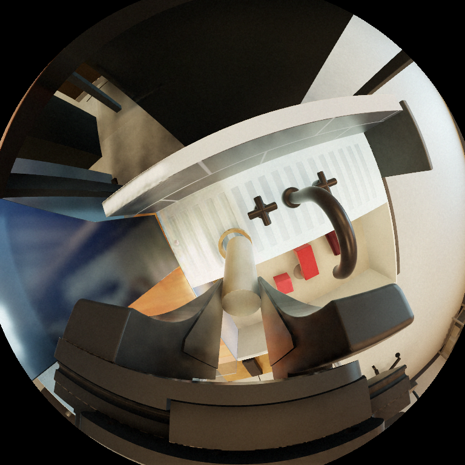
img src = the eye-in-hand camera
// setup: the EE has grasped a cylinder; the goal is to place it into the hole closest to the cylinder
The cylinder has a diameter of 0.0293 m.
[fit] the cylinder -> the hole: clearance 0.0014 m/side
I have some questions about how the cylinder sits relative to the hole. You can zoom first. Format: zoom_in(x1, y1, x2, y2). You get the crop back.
zoom_in(160, 210, 280, 330)
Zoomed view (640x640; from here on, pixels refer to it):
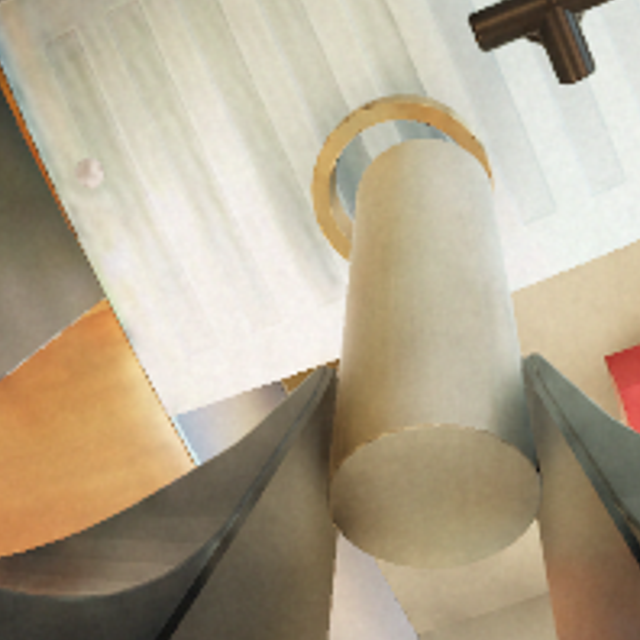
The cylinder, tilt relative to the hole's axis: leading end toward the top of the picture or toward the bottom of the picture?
Up
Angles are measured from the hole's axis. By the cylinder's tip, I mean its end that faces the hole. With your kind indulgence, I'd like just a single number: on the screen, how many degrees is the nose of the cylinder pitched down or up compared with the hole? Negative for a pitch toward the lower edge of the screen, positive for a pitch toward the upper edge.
+15°
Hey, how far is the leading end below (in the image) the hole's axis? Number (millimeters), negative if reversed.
+0.4
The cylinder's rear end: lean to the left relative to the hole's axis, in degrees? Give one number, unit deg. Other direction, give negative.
-2
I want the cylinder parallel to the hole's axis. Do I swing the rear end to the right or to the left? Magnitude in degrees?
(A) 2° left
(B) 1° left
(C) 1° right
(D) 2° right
A
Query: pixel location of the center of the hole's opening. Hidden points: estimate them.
[402, 193]
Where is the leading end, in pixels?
[424, 199]
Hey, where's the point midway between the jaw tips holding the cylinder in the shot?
[422, 379]
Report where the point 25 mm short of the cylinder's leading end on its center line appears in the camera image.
[426, 260]
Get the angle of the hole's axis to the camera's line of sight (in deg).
13°
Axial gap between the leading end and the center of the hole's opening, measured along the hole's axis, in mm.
Unclear from nearly end-on: about 0 to 18 mm. A look from the side would settle it.
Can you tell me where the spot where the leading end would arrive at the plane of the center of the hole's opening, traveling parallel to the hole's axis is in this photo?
[424, 195]
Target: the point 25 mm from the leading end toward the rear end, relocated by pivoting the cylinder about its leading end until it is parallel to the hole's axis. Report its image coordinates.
[423, 229]
